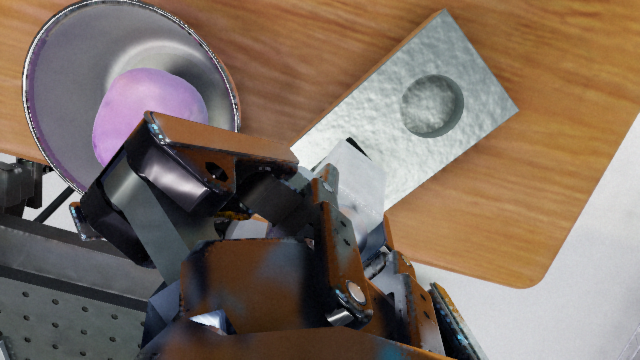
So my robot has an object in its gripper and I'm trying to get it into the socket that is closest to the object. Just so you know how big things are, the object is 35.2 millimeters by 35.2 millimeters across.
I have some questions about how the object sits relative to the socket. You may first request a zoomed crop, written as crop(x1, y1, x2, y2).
crop(260, 100, 400, 240)
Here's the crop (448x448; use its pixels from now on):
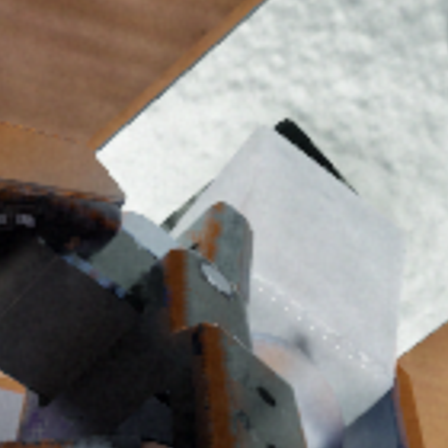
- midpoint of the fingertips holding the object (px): [267, 332]
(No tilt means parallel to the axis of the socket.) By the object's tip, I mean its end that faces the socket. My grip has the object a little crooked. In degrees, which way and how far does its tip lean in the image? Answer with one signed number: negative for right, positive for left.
-5°
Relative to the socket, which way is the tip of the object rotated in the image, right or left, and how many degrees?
Right, 5 degrees
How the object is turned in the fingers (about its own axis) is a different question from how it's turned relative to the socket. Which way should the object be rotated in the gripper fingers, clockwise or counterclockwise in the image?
Clockwise
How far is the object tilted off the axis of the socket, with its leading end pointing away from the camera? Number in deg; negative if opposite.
-2
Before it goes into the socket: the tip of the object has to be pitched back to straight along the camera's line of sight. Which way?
Away from the lens
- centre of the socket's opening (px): [277, 244]
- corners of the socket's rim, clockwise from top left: [145, 235], [288, 114], [410, 253], [267, 365]
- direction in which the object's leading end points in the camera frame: [0.13, -0.37, 0.92]
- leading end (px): [277, 246]
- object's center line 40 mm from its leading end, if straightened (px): [282, 329]
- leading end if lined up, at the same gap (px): [278, 250]
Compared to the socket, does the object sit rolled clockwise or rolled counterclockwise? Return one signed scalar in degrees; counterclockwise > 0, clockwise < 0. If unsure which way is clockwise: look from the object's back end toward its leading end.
11
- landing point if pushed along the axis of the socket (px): [277, 240]
